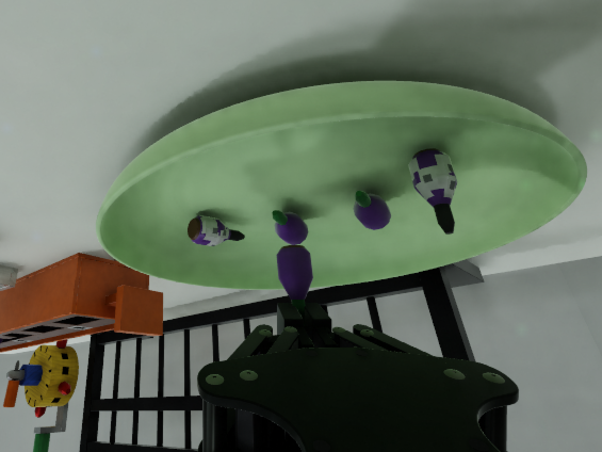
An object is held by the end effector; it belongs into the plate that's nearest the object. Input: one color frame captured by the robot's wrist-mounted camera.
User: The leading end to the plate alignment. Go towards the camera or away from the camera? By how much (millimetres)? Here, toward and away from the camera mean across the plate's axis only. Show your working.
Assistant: Leading end at [292, 247], plate at [313, 240]
Gap along the axis ≈ 1.8 mm
Pushed straight in, it lands at [292, 243]
Its miss has a component of 0.6 px away from the camera
Scale that way ≈ 0.69 px/mm
Offset = 0.6 / 0.69 = 0.9 mm
=> 0.9 mm towards
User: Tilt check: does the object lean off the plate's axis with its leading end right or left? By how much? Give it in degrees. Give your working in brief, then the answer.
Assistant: Leading end at [292, 247]
20 mm back along its center line: [297, 292]
If it were straight, that would be at [299, 291]
The difference has a component of 2.3 px left
At about 2.32 px/mm, that's 2.3 / 2.32 = 1.0 mm
Its back end leans asin(1.0 / 20) = 3° that way, so its leading end points right
=> 3 degrees right
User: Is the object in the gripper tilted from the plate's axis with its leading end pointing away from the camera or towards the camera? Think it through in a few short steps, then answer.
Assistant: If it were straight, the object would be seen about 73° from end-on
It's seen about 80° from end-on
Its back end leans 80 - 73 = 7° away from the camera, so its leading end points towards the camera
=> Towards
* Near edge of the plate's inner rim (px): [303, 126]
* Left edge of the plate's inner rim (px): [120, 261]
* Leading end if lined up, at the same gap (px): [314, 244]
